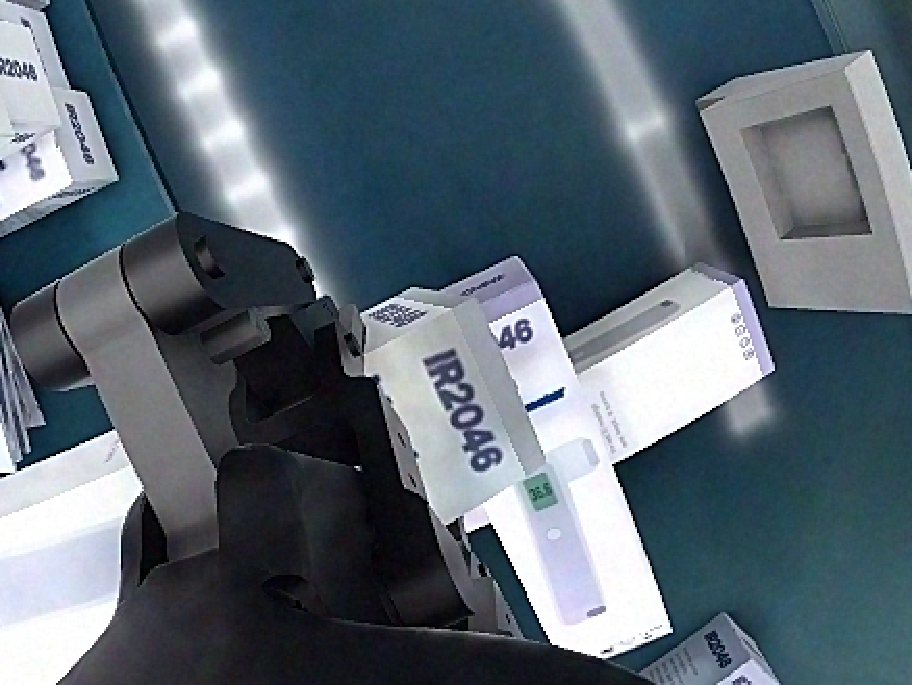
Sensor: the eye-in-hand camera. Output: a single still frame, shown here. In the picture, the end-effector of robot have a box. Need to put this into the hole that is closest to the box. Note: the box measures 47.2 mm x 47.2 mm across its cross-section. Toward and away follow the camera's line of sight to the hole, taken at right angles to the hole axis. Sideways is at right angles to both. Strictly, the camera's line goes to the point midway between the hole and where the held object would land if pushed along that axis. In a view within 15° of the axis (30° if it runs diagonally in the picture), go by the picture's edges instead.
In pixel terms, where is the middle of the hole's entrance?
(804, 178)

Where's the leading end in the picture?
(477, 367)

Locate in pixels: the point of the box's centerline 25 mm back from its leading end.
(396, 412)

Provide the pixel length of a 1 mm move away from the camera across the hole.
1.9

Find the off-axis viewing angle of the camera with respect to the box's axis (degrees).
74

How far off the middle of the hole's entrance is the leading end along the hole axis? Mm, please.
145.7 mm

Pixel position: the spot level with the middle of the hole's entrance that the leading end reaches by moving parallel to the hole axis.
(796, 155)

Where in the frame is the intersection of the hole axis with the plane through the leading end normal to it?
(489, 395)

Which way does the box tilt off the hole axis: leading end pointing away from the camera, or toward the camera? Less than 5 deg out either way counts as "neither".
neither

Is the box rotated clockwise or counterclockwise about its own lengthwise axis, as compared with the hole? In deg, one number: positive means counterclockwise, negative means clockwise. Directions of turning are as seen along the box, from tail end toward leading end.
0

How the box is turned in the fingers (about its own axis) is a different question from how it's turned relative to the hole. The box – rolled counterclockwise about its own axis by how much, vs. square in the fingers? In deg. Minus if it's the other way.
2

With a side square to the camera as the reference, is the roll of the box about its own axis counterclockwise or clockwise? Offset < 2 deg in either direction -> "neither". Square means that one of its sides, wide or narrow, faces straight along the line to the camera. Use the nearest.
clockwise

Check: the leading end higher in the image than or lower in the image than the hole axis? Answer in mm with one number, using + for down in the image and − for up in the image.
-8.5

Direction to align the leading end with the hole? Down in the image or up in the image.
down

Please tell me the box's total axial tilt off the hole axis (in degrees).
1
